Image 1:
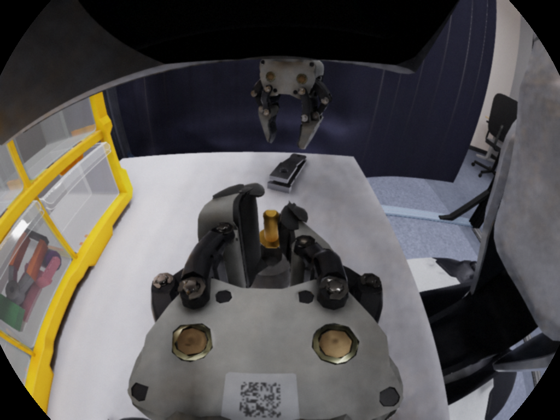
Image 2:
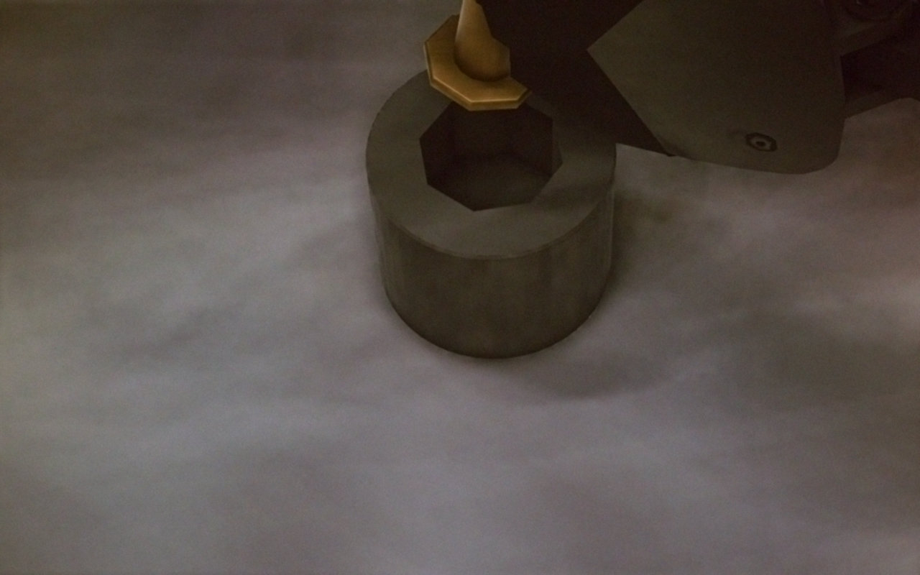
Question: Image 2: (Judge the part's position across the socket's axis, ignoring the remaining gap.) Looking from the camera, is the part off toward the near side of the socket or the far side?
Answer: Far side

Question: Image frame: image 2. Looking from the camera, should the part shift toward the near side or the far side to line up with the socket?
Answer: Near side

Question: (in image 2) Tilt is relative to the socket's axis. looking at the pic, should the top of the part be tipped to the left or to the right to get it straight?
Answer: left

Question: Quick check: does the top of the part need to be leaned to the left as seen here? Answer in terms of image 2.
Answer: Yes.

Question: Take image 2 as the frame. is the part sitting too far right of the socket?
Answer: no

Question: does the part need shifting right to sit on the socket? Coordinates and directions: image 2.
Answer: yes

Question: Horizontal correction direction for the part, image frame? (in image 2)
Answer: right
